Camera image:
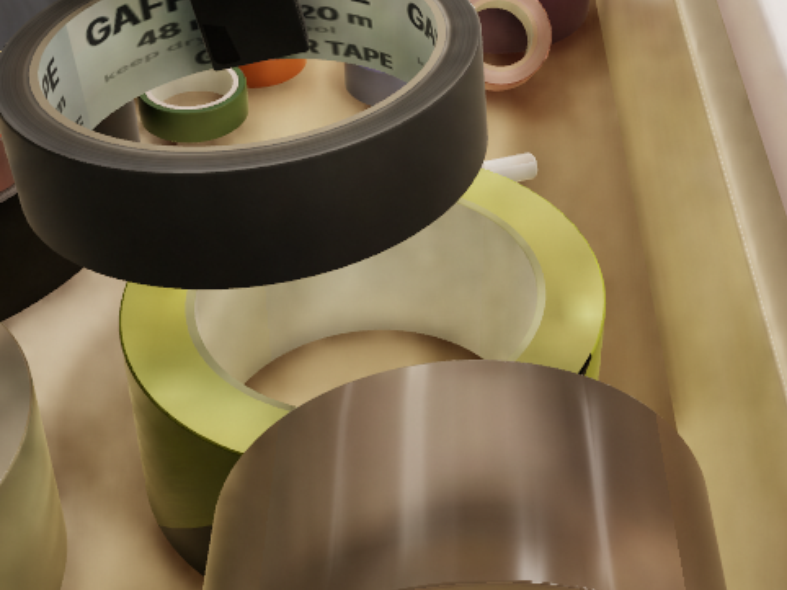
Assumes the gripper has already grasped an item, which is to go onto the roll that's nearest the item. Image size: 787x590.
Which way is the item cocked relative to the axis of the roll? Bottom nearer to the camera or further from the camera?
nearer
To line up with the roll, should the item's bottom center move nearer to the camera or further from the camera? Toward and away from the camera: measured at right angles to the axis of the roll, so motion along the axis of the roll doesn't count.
further
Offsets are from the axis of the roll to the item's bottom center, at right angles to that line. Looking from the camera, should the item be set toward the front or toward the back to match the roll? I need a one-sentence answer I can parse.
It should be set toward the back.
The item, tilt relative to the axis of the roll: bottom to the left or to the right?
right
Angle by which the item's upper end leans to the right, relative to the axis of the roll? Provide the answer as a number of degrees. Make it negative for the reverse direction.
-3
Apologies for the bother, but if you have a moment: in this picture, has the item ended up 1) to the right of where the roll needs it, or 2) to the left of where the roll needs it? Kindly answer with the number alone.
2
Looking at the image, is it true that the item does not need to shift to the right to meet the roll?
No
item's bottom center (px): [261, 148]
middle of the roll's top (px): [369, 288]
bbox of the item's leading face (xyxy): [21, 40, 487, 291]
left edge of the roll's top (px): [118, 311]
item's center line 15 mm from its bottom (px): [250, 85]
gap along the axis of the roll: 43.5 mm
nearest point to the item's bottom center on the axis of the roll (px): [362, 133]
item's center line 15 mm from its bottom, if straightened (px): [255, 87]
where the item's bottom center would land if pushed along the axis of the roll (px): [276, 307]
